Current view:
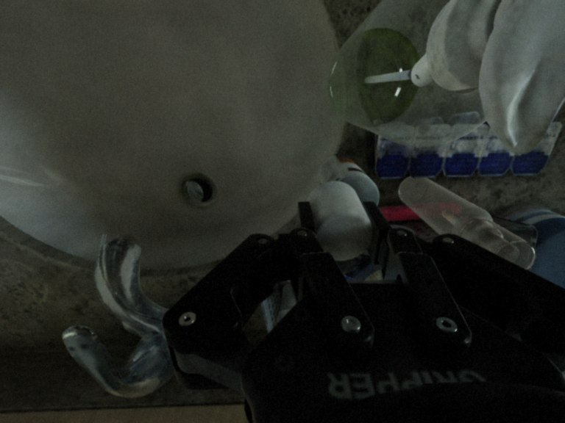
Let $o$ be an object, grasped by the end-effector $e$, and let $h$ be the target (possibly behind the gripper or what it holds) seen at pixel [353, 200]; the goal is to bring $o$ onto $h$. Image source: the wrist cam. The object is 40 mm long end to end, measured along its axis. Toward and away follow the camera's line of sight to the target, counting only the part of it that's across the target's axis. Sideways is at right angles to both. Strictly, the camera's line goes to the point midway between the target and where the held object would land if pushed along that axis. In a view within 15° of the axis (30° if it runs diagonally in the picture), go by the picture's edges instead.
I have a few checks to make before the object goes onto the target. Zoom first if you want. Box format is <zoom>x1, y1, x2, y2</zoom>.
<zoom>260, 100, 420, 260</zoom>
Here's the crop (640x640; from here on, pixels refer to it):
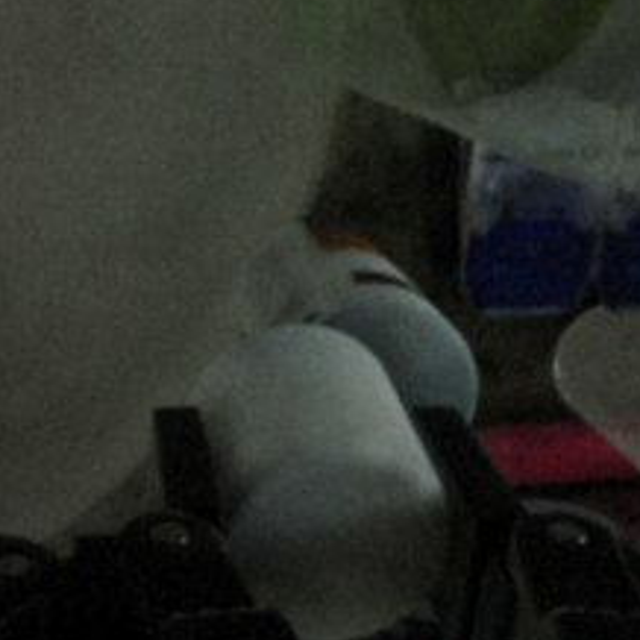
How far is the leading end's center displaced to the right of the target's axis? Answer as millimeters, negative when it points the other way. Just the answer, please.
-14.2
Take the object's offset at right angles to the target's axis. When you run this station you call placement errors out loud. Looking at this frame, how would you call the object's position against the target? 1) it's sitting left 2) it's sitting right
1
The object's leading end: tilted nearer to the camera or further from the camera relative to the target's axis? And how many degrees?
6° nearer
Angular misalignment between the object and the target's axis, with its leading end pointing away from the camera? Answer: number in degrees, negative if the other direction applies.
-6
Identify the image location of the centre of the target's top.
x=374, y=401
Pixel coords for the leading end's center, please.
x=288, y=418
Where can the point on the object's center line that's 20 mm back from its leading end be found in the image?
x=306, y=478
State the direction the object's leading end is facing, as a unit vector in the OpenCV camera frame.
[0.02, -0.48, 0.88]
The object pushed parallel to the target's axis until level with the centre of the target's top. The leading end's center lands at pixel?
x=285, y=409
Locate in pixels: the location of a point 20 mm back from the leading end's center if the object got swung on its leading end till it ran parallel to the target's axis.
x=304, y=465
